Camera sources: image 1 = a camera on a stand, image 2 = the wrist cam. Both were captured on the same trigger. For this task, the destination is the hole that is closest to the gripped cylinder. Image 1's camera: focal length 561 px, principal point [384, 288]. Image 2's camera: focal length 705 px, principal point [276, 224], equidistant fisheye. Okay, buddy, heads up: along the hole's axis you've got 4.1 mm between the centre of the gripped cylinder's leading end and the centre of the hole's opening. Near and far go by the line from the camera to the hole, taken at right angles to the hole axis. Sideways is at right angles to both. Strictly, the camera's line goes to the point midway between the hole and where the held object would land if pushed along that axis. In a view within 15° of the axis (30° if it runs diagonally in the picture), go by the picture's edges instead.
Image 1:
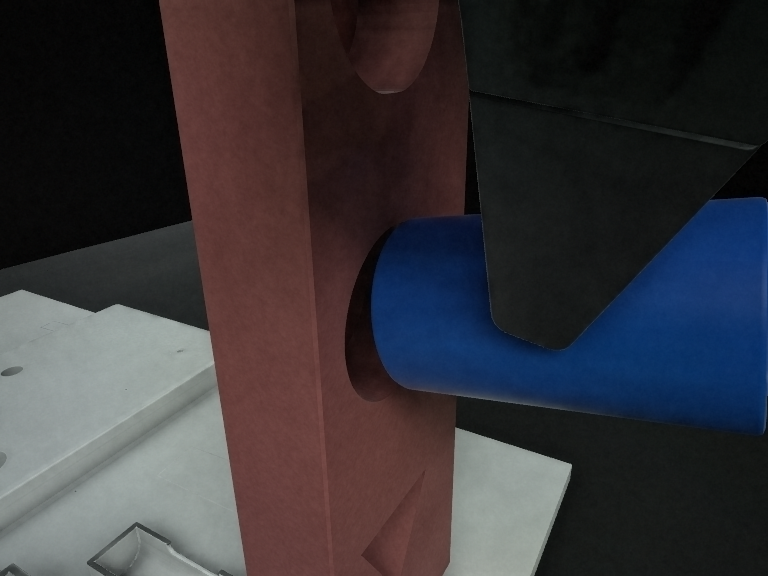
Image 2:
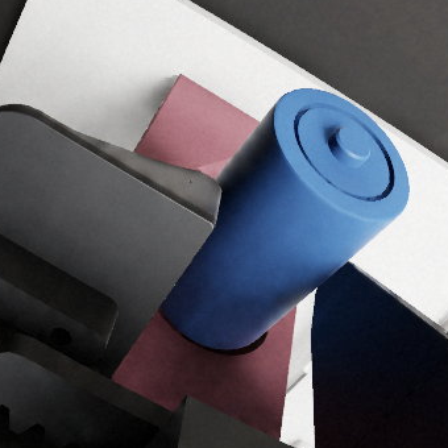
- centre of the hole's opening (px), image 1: [394, 313]
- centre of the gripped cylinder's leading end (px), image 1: [415, 303]
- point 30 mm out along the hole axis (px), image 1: [542, 347]
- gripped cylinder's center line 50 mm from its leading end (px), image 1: [705, 313]
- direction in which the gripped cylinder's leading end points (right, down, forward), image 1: [-0.84, -0.02, 0.55]
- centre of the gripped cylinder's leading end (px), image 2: [211, 290]
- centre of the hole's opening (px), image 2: [209, 296]
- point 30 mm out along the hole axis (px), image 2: [271, 218]
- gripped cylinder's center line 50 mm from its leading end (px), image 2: [324, 172]
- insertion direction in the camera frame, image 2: [-0.54, 0.67, 0.52]
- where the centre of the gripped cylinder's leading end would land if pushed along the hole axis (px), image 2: [203, 300]
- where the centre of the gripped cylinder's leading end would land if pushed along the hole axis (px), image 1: [397, 299]
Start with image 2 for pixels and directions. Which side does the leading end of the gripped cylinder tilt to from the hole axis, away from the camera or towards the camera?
away
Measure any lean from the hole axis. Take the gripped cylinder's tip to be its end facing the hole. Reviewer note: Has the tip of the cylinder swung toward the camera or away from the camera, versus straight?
The tip has swung 10° away from the camera.
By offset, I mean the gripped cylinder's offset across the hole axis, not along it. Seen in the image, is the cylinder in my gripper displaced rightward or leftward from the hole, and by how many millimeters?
Leftward, 0.6 mm
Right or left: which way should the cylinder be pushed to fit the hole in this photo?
It should be pushed to the right.
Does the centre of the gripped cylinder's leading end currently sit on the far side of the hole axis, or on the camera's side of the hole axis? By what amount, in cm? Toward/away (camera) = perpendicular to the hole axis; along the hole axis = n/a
camera's side, 0.27 cm
